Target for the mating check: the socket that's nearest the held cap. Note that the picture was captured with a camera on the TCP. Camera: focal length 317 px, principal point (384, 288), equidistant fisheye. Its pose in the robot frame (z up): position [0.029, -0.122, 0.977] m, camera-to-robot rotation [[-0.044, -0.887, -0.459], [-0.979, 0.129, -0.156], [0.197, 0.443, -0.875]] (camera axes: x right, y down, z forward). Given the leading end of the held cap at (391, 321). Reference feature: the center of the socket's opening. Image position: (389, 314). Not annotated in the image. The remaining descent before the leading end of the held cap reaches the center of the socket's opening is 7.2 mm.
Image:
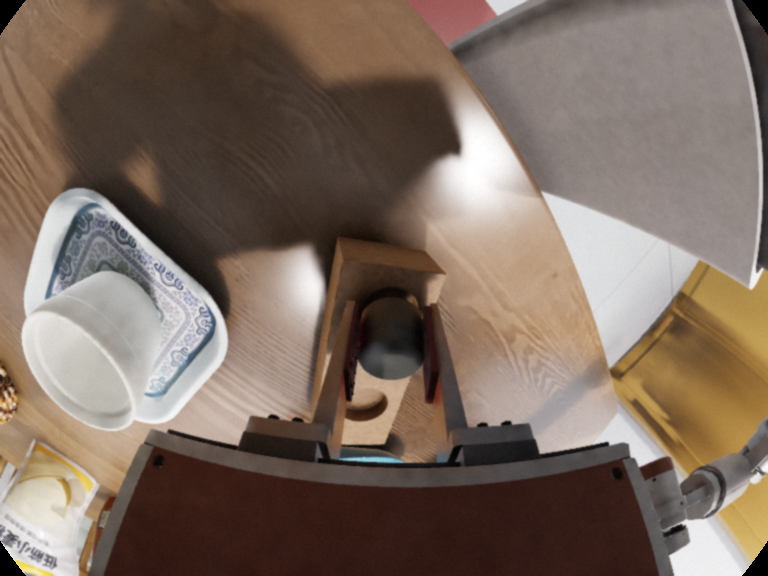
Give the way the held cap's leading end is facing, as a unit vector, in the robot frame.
[0.16, -0.23, -0.96]

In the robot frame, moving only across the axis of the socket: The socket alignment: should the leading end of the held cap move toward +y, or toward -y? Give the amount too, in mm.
0 mm

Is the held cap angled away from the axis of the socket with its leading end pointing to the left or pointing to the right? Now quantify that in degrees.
right, 16 degrees

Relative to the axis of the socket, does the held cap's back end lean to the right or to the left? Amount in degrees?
left, 16 degrees

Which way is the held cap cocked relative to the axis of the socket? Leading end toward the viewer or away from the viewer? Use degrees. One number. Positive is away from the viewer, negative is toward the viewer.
-5

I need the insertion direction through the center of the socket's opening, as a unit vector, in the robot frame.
[0.00, 0.00, -1.00]
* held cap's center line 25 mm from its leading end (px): (391, 358)
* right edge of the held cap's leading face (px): (421, 314)
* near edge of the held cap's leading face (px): (381, 298)
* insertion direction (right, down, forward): [-0.20, -0.44, 0.87]
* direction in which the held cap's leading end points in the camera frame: [0.03, -0.60, 0.80]
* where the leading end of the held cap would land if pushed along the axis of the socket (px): (388, 314)
